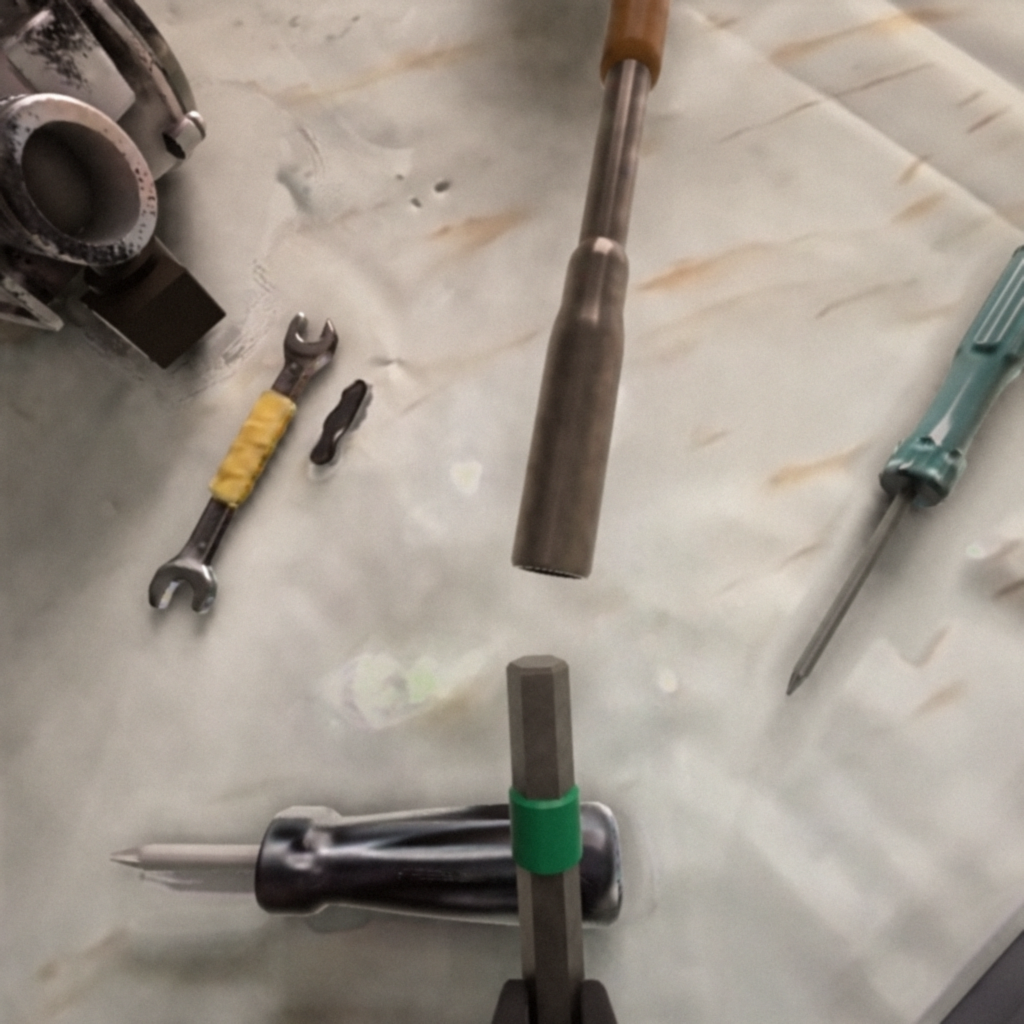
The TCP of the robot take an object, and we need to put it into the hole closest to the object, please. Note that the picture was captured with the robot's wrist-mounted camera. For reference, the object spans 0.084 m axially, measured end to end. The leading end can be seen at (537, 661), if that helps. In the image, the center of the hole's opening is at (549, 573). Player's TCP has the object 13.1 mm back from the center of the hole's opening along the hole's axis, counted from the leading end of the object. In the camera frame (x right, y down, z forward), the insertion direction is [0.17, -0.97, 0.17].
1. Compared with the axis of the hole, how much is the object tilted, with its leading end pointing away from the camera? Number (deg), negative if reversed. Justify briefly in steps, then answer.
If it were straight, the object would be seen about 95° from end-on
It's seen about 105° from end-on
Its rear end leans 105 - 95 = 10° away from the camera, so its leading end points towards the camera
Answer: -10
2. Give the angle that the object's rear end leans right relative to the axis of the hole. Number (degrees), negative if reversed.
+12
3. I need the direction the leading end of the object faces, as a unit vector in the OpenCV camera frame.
[-0.05, -1.00, 0.00]
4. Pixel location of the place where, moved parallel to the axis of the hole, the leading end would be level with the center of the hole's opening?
(551, 573)
